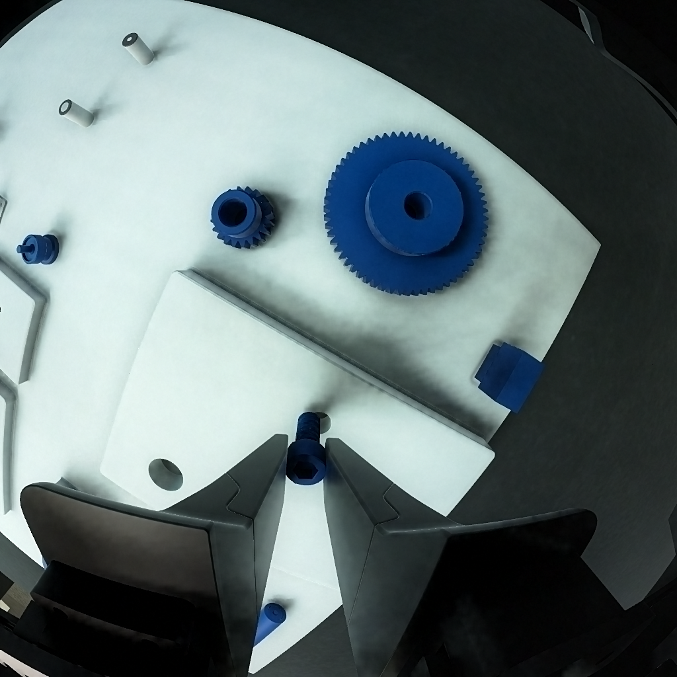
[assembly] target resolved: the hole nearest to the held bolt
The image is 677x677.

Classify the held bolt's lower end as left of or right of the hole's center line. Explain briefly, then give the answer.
Leading end at [309, 420], hole at [319, 423]
Gap along the axis ≈ 2.9 mm
Pushed straight in, it lands at [309, 417]
Its miss has a component of 10.0 px left
Scale that way ≈ 2.69 px/mm
Offset = 10.0 / 2.69 = 3.7 mm
Answer: left
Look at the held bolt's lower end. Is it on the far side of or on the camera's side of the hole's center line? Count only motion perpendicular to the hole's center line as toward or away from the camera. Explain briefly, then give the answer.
Leading end at [309, 420], hole at [319, 423]
Gap along the axis ≈ 2.9 mm
Pushed straight in, it lands at [309, 417]
Its miss has a component of 5.5 px towards the camera
Scale that way ≈ 2.42 px/mm
Offset = 5.5 / 2.42 = 2.3 mm
Answer: camera's side
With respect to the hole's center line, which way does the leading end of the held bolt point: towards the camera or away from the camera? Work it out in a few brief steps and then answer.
If it were straight, the held bolt would be seen about 25° from end-on
It's seen about 32° from end-on
Its tail end leans 32 - 25 = 7° away from the camera, so its leading end points towards the camera
Answer: towards
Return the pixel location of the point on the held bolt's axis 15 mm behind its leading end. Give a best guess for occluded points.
[307, 444]
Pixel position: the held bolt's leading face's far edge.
[308, 429]
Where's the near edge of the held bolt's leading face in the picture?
[309, 410]
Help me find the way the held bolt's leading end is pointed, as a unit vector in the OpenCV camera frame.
[-0.03, -0.32, 0.95]
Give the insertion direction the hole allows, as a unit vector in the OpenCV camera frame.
[-0.04, -0.19, 0.98]
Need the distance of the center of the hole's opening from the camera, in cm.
13.2 cm
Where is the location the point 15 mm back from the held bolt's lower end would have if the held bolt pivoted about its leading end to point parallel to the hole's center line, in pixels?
[307, 439]
